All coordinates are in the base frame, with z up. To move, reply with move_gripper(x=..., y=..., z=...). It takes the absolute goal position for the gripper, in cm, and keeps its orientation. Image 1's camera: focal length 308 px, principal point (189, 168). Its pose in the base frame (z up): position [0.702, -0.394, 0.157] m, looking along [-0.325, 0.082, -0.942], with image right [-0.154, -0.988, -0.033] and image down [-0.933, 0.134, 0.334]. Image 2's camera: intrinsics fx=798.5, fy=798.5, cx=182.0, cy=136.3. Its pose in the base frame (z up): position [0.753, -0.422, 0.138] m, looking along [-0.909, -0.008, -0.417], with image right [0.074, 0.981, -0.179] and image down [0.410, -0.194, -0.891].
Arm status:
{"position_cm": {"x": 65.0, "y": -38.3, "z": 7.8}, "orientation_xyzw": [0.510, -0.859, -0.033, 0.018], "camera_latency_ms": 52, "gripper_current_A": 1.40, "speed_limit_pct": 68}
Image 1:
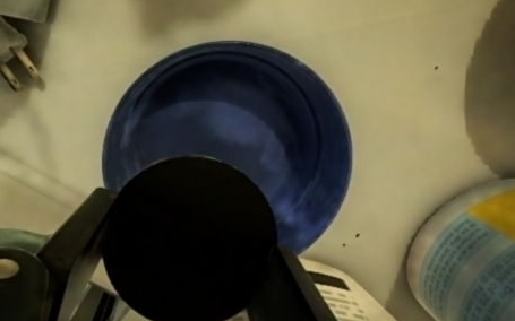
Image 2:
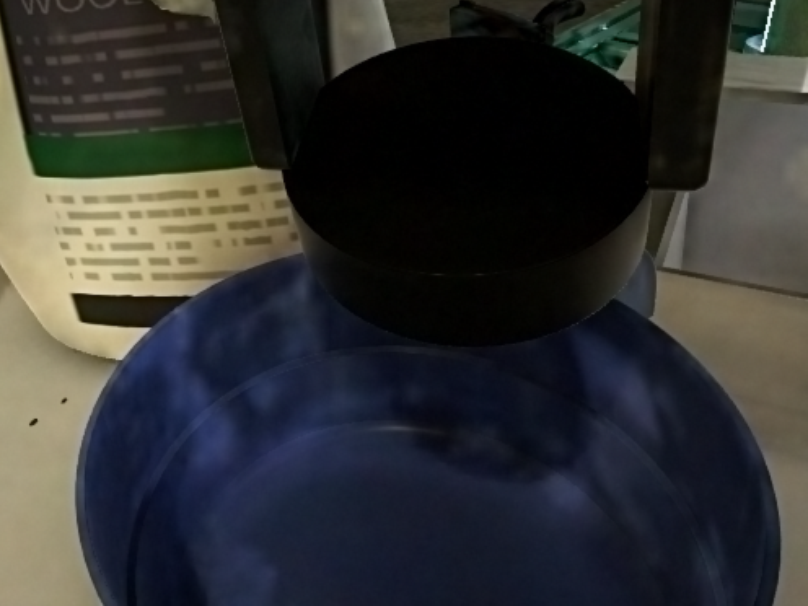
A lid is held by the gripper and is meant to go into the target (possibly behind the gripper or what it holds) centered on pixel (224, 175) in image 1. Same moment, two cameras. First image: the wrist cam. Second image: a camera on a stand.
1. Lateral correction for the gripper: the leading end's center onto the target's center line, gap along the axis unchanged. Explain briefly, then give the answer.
Now at {"x": 65.0, "y": -38.3, "z": 7.8}
Move by {"x": 0.3, "y": -1.5, "z": 0.0}
x: 65.0 + 0.3 = 65.3
y: -38.3 - 1.5 = -39.8
z: 7.8 + 0.0 = 7.8
=> move_gripper(x=65.3, y=-39.8, z=7.8)
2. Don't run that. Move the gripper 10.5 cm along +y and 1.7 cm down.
move_gripper(x=65.0, y=-27.8, z=6.1)
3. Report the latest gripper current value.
1.40 A
